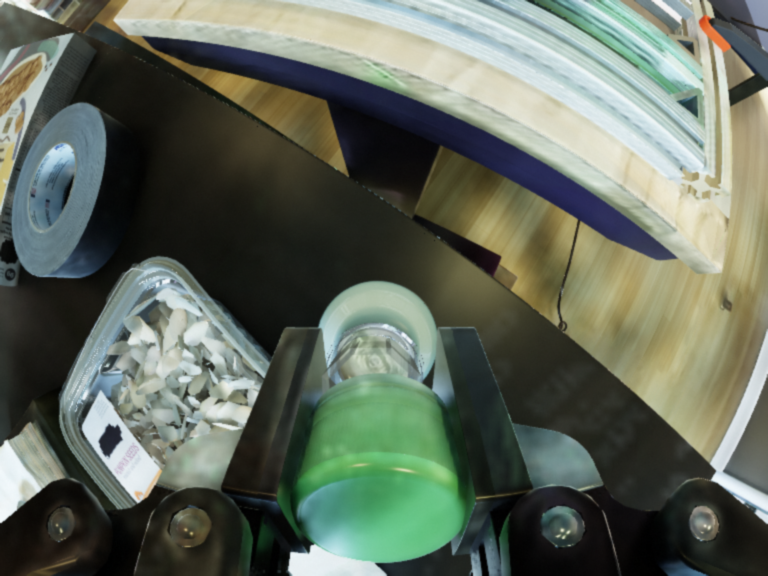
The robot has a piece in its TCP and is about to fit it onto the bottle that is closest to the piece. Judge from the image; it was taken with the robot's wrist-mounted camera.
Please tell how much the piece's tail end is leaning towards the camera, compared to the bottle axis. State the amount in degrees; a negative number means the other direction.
-14.8
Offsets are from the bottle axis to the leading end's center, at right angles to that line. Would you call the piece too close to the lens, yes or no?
No
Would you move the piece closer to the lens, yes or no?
Yes
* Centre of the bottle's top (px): x=371, y=395
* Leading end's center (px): x=380, y=433
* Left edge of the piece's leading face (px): x=309, y=428
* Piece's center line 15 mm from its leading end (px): x=379, y=495
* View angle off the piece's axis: 39.2 deg
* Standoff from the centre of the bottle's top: 7.2 mm
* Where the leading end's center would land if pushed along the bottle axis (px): x=380, y=418
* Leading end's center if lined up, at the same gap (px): x=370, y=408
